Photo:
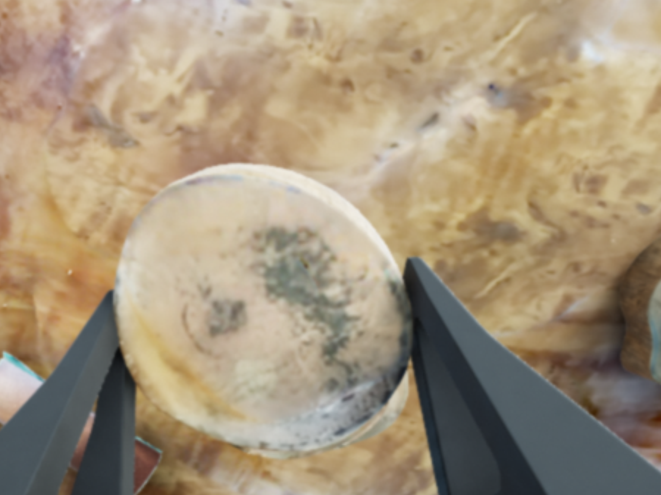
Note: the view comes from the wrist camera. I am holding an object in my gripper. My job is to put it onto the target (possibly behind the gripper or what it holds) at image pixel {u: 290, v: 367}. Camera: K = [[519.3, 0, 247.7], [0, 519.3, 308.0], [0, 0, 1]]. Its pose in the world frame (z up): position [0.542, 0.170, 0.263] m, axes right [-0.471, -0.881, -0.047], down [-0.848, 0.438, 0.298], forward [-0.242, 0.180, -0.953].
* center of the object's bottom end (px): [269, 293]
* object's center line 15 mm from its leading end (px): [270, 312]
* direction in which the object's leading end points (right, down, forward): [0.03, -0.35, 0.94]
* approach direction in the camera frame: [0.05, -0.30, 0.95]
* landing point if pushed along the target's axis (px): [270, 278]
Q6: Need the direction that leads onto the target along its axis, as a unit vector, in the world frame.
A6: [0.00, 0.00, -1.00]
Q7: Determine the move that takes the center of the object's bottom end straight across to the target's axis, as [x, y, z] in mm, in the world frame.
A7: [-30.9, 8.4, 0.0]
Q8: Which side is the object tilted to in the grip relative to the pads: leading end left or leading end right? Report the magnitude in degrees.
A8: 0°
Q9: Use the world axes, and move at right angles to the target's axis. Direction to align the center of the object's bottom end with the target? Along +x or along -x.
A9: -x
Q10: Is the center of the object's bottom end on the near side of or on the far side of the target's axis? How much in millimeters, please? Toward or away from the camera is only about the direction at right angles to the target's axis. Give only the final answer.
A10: near side, 31.5 mm
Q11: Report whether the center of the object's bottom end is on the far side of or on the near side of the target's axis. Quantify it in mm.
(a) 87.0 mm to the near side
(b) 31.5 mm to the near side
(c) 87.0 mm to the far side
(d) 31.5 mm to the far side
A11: b
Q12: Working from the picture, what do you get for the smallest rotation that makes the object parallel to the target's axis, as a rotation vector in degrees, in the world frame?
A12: [1, 3, 0]
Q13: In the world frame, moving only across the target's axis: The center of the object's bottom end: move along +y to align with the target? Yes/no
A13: yes
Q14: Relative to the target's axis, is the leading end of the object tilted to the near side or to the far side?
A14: near side
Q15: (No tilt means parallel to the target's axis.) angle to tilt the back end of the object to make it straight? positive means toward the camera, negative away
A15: +3°
